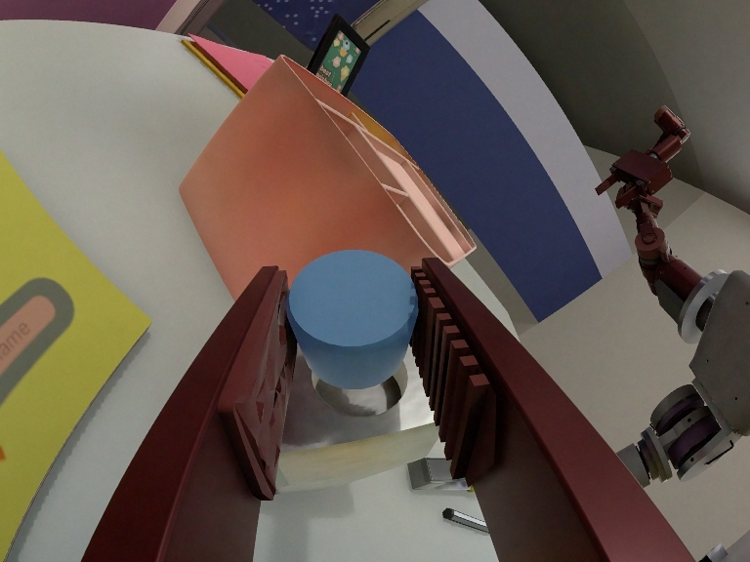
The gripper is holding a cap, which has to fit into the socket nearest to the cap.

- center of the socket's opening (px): [360, 373]

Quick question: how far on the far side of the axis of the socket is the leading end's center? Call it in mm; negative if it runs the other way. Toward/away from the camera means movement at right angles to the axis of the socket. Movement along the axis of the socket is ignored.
-1.5

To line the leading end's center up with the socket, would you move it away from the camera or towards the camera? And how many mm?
away, 1.5 mm
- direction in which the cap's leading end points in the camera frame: [-0.02, 0.68, 0.73]
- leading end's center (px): [354, 346]
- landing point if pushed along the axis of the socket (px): [352, 377]

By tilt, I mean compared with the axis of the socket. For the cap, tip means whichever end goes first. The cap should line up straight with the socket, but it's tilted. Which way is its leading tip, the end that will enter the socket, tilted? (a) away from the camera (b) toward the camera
a
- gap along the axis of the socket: 14.7 mm

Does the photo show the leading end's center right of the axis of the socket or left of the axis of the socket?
left

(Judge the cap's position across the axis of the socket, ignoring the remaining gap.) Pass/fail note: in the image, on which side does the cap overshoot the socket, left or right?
Left
